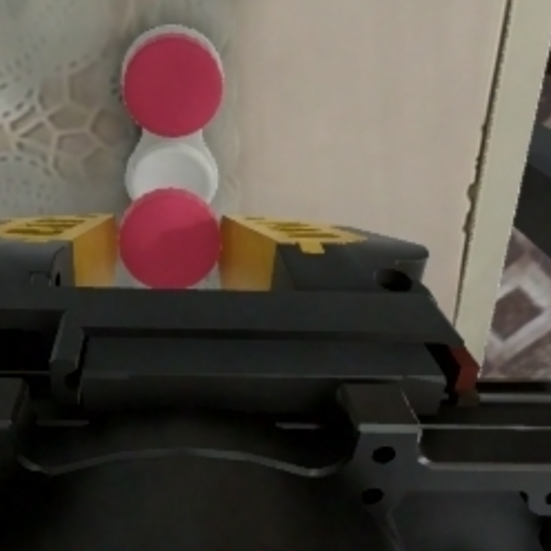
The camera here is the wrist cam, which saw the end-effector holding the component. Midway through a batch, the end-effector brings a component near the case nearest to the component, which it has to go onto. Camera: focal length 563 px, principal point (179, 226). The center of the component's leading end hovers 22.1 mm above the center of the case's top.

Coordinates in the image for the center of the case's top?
(172, 187)
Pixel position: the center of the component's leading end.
(169, 235)
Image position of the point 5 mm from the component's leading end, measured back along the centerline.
(169, 241)
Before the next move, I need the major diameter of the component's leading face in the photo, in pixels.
101
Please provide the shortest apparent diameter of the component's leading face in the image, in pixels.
94
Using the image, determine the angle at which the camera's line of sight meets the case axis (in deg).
24.5
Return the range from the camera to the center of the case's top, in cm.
17.7 cm
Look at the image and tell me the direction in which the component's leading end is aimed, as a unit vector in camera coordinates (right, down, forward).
[-0.03, -0.35, 0.94]
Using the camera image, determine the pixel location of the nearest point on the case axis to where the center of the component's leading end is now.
(172, 219)
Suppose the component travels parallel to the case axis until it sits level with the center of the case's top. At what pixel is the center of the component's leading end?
(169, 201)
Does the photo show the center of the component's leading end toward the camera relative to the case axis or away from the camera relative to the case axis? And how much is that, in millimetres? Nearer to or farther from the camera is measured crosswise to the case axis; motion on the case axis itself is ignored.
5.0 mm away
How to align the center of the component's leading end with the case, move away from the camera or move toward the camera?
Toward
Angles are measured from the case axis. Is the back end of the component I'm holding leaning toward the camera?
Yes.
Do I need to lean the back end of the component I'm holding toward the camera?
No.
